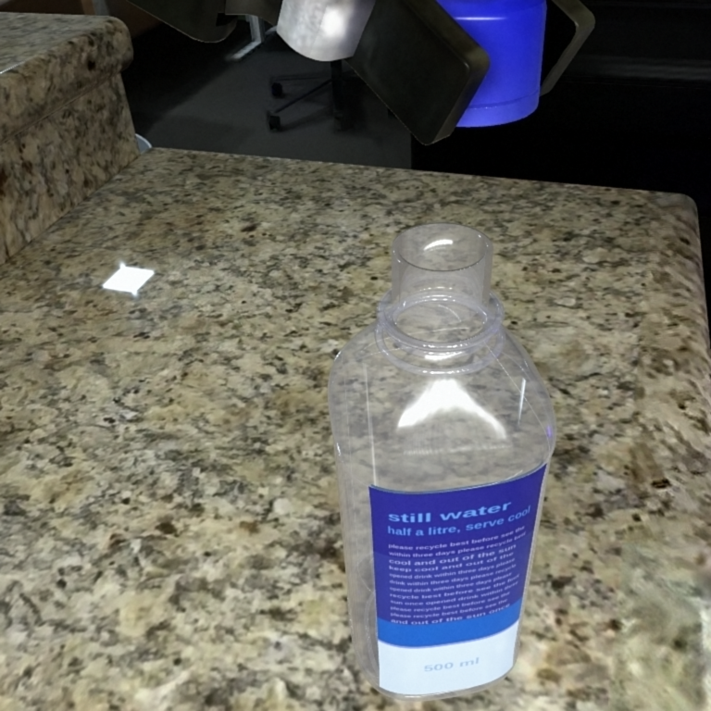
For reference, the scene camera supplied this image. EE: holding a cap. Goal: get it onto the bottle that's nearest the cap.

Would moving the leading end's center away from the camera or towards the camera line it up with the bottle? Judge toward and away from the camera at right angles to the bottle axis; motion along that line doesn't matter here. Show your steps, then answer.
Leading end at [468, 103], bottle at [441, 246]
Gap along the axis ≈ 33.5 mm
Pushed straight on, it lands at [461, 234]
Its miss has a component of 12.7 px away from the camera
Scale that way ≈ 2.01 px/mm
Offset = 12.7 / 2.01 = 6.3 mm
Answer: towards
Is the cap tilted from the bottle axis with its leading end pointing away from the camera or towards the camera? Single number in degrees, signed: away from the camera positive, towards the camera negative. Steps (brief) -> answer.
If it were straight, the cap would be seen about 70° from end-on
It's seen about 72° from end-on
Its rear end leans 72 - 70 = 2° away from the camera, so its leading end points towards the camera
Answer: -2
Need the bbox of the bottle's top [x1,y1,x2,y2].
[391, 222, 493, 274]
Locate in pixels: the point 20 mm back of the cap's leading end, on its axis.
[472, 7]
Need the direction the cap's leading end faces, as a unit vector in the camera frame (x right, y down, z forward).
[0.04, 0.80, 0.60]
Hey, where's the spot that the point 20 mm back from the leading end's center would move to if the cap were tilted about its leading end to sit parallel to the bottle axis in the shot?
[472, 7]
